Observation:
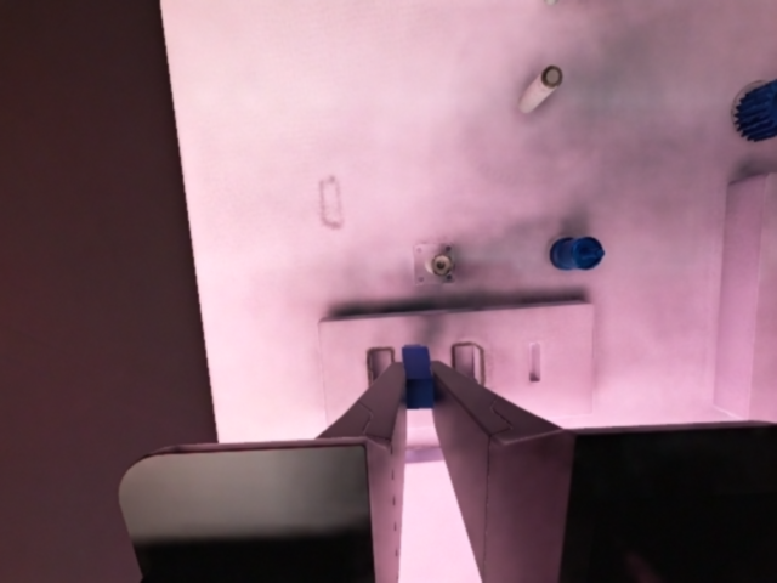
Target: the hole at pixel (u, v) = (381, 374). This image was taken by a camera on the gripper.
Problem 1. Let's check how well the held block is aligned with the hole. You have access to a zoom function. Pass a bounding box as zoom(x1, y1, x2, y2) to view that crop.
zoom(350, 310, 480, 440)
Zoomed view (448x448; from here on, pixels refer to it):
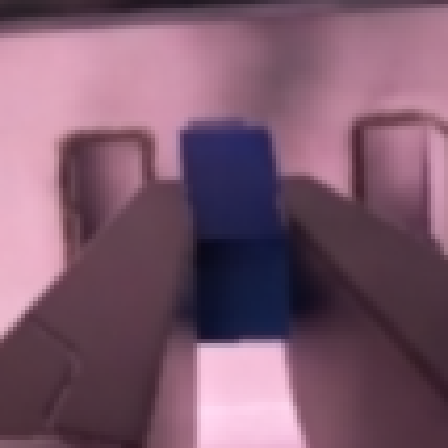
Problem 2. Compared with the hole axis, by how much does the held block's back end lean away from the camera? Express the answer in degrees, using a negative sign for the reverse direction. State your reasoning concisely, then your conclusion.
Leading end at (217, 197)
20 mm back along its center line: (234, 263)
If it were straight, that would be at (241, 271)
The difference has a component of 8.7 px towards the camera
At about 9.96 px/mm, that's 8.7 / 9.96 = 0.9 mm
Its back end leans asin(0.9 / 20) = 3° that way, so its leading end points away from the camera
So: -3
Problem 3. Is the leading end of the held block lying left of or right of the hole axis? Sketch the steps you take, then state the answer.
Leading end at (217, 197), hole at (110, 223)
Gap along the axis ≈ 7.4 mm
Pushed straight in, it lands at (210, 176)
Its miss has a component of 106.3 px right
Scale that way ≈ 8.19 px/mm
Offset = 106.3 / 8.19 = 13.0 mm
So: right
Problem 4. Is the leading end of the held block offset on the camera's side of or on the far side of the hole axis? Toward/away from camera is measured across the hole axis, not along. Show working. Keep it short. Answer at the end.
Leading end at (217, 197), hole at (110, 223)
Gap along the axis ≈ 7.4 mm
Pushed straight in, it lands at (210, 176)
Its miss has a component of 29.3 px towards the camera
Scale that way ≈ 7.91 px/mm
Offset = 29.3 / 7.91 = 3.7 mm
So: camera's side
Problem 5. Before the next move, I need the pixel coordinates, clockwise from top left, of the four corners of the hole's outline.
(69, 143), (142, 138), (151, 302), (80, 307)
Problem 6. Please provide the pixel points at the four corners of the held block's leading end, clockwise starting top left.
(187, 120), (244, 118), (247, 274), (191, 276)
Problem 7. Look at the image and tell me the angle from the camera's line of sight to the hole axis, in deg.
21
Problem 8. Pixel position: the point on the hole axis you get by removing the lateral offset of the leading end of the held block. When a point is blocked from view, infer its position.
(111, 247)
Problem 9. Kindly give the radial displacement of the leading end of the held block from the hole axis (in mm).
13.5
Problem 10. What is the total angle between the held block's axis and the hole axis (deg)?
3
